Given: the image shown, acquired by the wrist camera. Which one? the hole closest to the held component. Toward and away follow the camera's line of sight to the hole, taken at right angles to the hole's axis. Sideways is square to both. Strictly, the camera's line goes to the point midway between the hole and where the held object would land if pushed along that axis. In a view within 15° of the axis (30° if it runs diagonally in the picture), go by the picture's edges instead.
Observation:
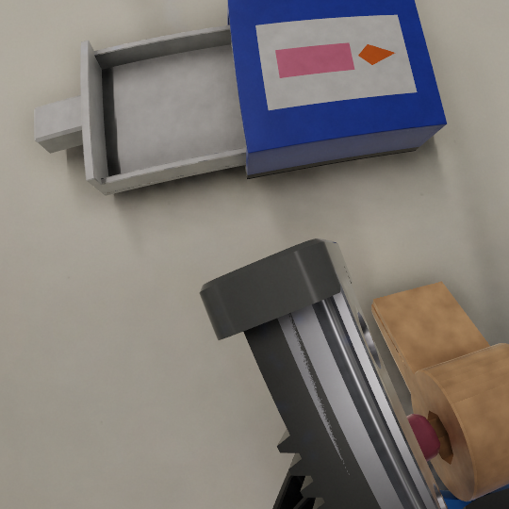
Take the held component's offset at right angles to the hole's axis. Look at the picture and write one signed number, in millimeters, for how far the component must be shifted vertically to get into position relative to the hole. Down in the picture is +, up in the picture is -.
+3 mm
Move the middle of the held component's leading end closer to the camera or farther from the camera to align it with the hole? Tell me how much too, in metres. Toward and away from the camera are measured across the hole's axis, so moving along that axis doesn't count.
0.001 m farther
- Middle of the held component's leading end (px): (429, 432)
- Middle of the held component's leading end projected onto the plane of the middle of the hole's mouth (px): (437, 428)
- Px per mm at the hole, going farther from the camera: 1.0
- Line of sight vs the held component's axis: 73.9°
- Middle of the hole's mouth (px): (439, 437)
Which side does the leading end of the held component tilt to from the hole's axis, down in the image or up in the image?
Up
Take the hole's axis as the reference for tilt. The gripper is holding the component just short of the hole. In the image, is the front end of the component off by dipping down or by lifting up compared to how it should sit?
up
